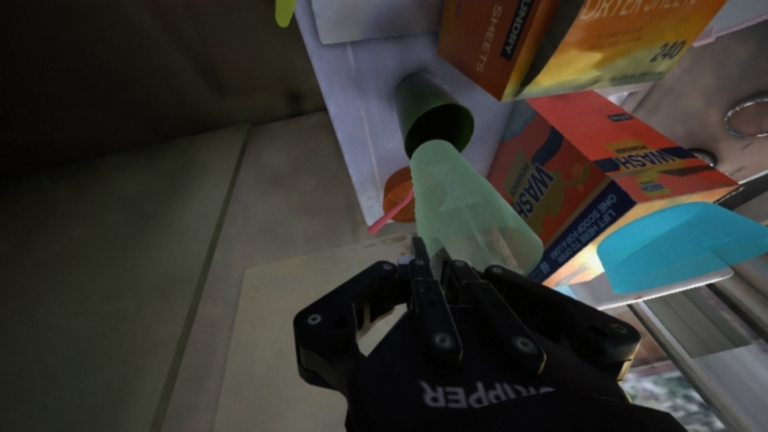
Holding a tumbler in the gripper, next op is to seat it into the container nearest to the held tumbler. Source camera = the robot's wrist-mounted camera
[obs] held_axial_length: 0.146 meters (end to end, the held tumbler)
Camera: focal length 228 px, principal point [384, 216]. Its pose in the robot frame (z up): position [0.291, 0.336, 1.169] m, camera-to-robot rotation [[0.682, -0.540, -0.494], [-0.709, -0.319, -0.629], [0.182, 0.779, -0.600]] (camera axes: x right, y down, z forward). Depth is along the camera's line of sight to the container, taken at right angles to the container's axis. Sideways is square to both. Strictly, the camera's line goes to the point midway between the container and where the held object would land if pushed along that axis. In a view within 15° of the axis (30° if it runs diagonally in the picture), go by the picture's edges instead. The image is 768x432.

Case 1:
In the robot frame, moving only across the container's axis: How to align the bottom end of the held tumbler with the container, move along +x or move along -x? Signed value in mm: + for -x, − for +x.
-21
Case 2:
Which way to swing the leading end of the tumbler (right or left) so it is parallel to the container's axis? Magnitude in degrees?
0°
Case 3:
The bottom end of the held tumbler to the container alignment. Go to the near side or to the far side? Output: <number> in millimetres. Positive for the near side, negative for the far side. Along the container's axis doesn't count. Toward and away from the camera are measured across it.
+18
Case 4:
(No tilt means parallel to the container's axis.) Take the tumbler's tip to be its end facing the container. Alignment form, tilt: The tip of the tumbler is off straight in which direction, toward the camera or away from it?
The tip is off straight by 12° away from the camera.
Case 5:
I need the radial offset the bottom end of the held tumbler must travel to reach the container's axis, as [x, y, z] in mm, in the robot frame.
[20.8, 12.9, 0.0]
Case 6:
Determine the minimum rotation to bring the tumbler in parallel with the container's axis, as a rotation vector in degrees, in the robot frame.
[12, -3, 0]
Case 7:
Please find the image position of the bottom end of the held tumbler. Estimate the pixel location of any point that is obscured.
[432, 161]
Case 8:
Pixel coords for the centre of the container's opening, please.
[439, 138]
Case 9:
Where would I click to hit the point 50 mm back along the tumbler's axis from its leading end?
[444, 186]
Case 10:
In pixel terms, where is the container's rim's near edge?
[425, 111]
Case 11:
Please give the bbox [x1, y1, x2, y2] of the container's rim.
[405, 103, 473, 165]
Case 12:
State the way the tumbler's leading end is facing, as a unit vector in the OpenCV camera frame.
[-0.07, -0.67, 0.74]
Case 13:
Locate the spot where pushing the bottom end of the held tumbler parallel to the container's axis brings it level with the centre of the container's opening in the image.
[430, 157]
